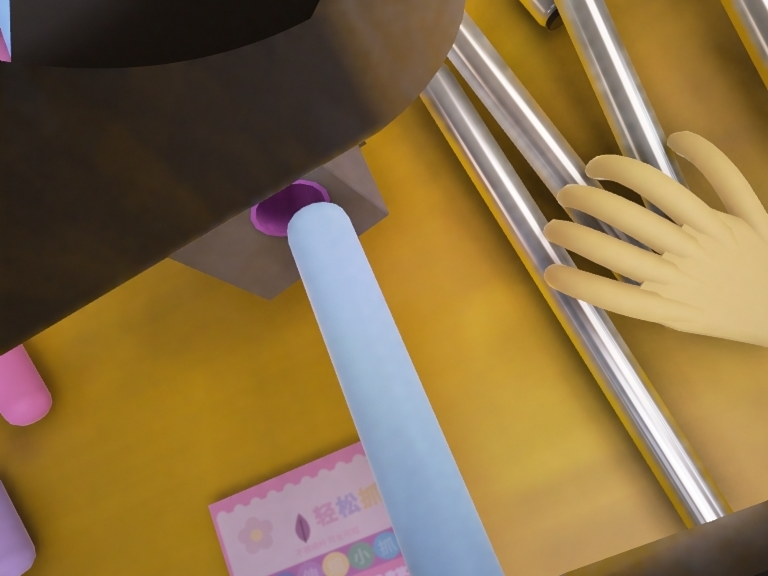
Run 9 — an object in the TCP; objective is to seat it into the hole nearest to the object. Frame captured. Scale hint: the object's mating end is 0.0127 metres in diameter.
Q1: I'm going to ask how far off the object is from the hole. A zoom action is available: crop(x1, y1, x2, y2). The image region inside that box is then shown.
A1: crop(110, 110, 440, 440)
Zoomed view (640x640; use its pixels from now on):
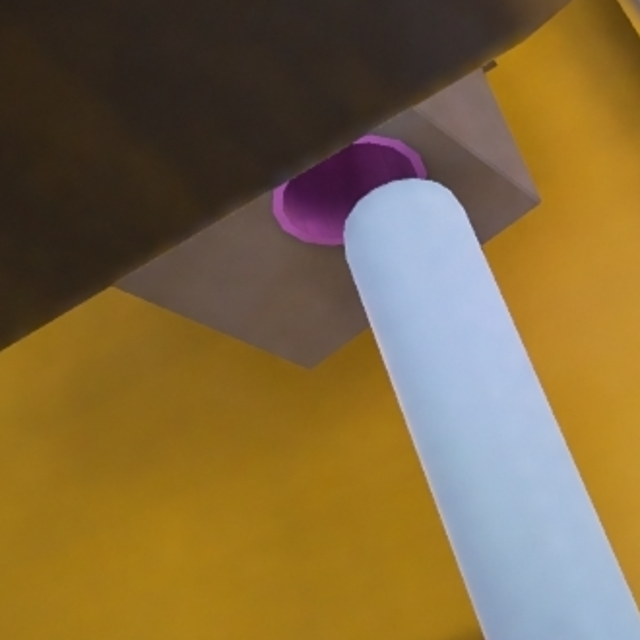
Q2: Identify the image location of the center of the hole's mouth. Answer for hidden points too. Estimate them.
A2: (350, 192)
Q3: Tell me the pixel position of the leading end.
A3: (397, 212)
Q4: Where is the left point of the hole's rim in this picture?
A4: (283, 215)
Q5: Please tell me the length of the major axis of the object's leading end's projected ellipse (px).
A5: 117 px
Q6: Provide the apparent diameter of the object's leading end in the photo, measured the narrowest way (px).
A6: 69 px
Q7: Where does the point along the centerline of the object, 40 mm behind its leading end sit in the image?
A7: (539, 569)
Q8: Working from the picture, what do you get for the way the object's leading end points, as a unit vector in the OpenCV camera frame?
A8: [-0.36, -0.81, 0.46]
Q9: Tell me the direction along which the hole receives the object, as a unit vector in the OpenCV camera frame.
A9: [-0.33, -0.79, 0.51]
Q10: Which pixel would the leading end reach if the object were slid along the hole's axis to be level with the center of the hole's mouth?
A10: (386, 182)
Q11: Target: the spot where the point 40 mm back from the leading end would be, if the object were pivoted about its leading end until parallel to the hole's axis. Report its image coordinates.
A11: (527, 563)
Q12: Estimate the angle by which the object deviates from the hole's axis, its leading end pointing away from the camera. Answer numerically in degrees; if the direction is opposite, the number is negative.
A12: -3
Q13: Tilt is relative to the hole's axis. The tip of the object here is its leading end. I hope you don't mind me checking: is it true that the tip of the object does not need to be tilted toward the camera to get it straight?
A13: Yes
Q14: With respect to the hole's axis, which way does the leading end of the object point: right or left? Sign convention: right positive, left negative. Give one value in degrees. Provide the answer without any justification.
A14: -1
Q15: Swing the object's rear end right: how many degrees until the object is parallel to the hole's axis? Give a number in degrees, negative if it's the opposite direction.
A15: -1
